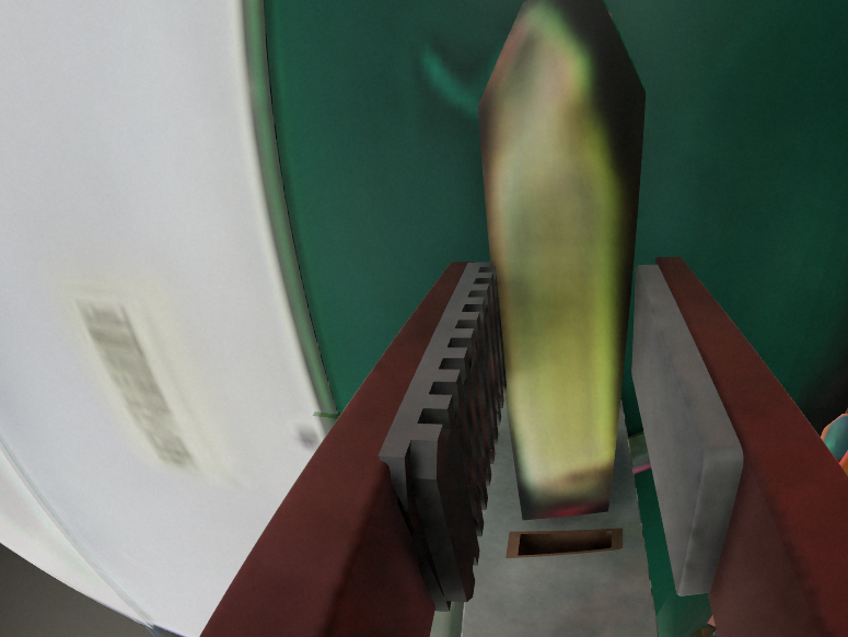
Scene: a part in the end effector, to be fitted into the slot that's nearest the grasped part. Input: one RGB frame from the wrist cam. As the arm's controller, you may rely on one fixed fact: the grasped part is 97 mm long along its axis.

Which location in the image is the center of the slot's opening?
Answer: (565, 543)

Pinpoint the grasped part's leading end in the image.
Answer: (566, 510)

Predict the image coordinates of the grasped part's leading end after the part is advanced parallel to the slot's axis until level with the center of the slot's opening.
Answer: (566, 523)

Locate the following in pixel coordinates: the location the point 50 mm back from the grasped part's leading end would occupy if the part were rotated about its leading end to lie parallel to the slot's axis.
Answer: (561, 312)

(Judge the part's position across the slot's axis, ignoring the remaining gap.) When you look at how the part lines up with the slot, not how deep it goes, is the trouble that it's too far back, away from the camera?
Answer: Yes

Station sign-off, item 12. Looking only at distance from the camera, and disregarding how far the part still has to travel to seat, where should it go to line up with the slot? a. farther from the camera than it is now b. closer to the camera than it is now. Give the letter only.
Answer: b

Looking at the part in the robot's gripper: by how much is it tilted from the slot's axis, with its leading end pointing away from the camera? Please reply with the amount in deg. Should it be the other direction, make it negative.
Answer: +1

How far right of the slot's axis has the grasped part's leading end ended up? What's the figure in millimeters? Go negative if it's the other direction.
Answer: +0.3
